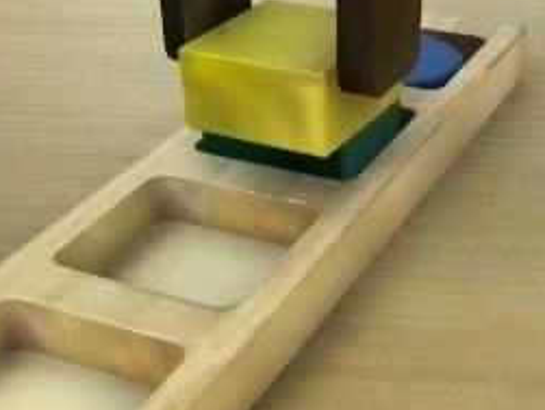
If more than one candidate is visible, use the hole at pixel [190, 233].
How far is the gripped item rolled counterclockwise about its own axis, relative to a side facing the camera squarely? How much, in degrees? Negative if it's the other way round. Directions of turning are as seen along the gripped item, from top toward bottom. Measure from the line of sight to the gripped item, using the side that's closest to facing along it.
-32
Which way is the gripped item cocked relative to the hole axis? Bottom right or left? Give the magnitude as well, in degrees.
Right, 1°
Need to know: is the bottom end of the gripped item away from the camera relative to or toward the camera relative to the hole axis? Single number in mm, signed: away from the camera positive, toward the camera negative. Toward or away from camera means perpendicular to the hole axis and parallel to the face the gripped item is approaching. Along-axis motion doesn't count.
+17
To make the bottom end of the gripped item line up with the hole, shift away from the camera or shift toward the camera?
Toward
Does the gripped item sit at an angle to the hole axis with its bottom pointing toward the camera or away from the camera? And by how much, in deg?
Toward, 1°
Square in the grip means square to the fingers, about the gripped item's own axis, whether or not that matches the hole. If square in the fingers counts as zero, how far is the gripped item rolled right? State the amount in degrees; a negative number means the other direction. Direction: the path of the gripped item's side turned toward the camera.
0
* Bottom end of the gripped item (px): (296, 112)
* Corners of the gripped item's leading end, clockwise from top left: (184, 129), (271, 72), (404, 97), (326, 160)
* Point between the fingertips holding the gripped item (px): (292, 71)
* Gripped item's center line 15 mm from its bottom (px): (292, 41)
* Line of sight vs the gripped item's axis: 66°
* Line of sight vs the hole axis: 60°
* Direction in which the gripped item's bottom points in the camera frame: [0.04, 0.87, 0.49]
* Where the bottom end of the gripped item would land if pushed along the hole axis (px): (299, 184)
